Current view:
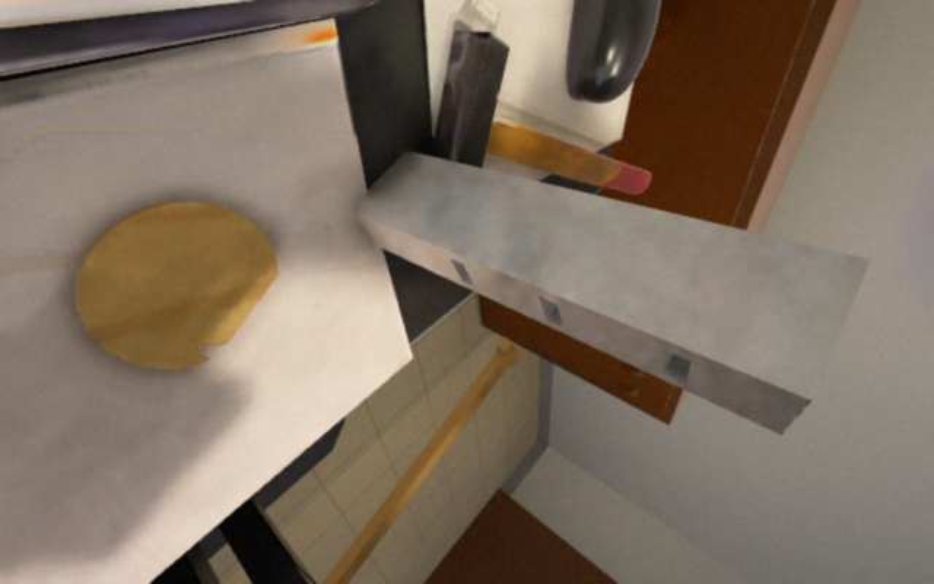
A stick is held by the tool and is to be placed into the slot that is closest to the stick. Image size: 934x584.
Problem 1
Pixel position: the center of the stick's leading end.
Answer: x=513, y=346

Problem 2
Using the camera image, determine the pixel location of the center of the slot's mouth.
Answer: x=551, y=312

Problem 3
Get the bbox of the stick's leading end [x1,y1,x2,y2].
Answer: [504, 336, 521, 356]

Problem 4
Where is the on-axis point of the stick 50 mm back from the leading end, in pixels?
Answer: x=396, y=502

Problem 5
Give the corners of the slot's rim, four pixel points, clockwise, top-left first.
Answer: x=538, y=296, x=556, y=303, x=563, y=327, x=546, y=319

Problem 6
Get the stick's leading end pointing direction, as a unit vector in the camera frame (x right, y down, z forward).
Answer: [0.61, -0.75, 0.24]

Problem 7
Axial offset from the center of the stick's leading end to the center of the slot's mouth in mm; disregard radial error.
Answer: 15.4 mm

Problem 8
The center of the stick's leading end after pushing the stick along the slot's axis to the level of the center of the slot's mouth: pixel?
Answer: x=542, y=305

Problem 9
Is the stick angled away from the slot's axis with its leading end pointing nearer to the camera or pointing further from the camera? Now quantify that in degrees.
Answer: nearer, 3.7°

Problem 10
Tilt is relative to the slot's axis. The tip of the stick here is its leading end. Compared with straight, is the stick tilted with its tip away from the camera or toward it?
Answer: It's tilted with its tip toward the camera.

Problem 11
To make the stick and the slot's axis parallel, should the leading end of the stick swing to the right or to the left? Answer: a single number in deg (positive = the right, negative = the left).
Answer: -1.3

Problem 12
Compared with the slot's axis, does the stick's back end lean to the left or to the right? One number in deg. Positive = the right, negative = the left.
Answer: -1.3

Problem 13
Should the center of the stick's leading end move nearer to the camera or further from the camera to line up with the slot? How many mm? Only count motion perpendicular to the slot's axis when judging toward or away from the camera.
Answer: further, 0.6 mm
